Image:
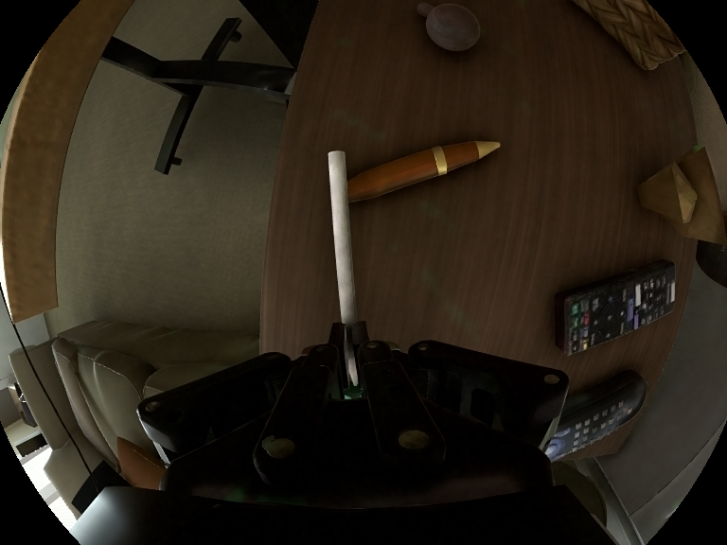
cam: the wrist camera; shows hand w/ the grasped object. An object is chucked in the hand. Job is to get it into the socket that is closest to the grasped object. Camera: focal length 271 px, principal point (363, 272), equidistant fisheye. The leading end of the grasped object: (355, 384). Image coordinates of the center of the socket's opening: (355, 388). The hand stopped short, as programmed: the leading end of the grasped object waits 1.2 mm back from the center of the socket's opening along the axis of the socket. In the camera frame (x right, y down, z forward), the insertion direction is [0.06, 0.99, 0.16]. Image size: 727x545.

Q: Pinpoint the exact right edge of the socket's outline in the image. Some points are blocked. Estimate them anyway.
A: (364, 387)
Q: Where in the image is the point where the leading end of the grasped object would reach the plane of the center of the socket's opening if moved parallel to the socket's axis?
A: (355, 386)
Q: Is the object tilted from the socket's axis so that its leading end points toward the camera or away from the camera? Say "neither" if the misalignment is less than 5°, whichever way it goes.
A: neither
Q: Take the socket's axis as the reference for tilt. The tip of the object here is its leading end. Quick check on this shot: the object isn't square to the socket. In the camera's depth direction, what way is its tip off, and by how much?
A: Toward the camera, 2°
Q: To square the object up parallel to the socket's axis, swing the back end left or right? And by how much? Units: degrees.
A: 0°
